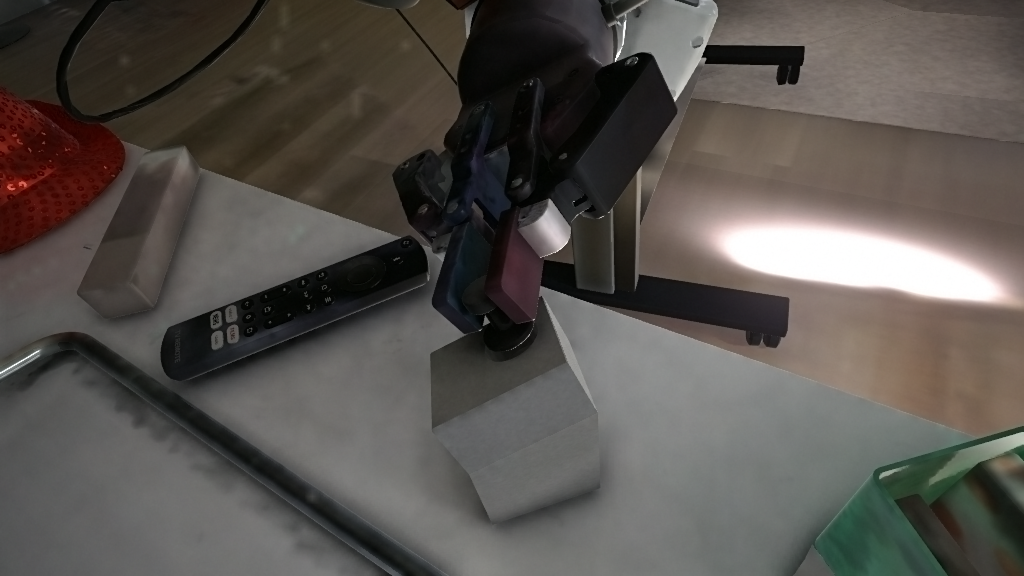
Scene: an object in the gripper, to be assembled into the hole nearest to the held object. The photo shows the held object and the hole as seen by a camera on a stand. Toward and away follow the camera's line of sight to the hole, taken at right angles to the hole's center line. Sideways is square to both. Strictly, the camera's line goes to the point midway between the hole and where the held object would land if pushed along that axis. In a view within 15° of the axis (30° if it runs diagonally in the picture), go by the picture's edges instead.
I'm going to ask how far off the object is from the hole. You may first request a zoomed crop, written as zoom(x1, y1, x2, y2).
zoom(450, 240, 590, 380)
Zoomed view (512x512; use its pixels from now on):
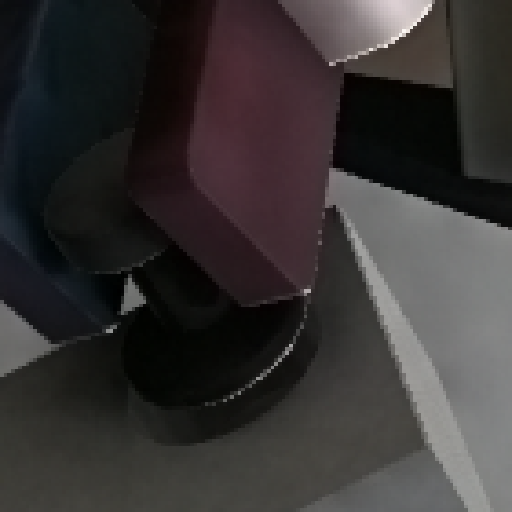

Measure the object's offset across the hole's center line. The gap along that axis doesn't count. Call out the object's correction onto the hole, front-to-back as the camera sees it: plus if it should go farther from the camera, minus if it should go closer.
-1.3 mm

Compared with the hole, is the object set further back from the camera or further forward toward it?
Further back

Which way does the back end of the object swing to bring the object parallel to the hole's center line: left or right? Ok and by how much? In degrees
0°

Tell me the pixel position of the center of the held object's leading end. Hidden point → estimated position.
[221, 339]

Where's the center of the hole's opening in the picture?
[223, 363]

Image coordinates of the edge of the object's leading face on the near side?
[253, 389]

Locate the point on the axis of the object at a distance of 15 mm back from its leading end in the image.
[149, 231]

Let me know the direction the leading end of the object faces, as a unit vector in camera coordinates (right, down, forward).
[0.46, 0.73, 0.51]

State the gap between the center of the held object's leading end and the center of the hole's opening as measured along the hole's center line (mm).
1.7 mm

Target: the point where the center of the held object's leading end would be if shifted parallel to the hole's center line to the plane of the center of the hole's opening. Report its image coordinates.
[228, 350]

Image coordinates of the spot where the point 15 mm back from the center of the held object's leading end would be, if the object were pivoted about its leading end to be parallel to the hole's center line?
[150, 229]

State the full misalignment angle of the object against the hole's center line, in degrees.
1°
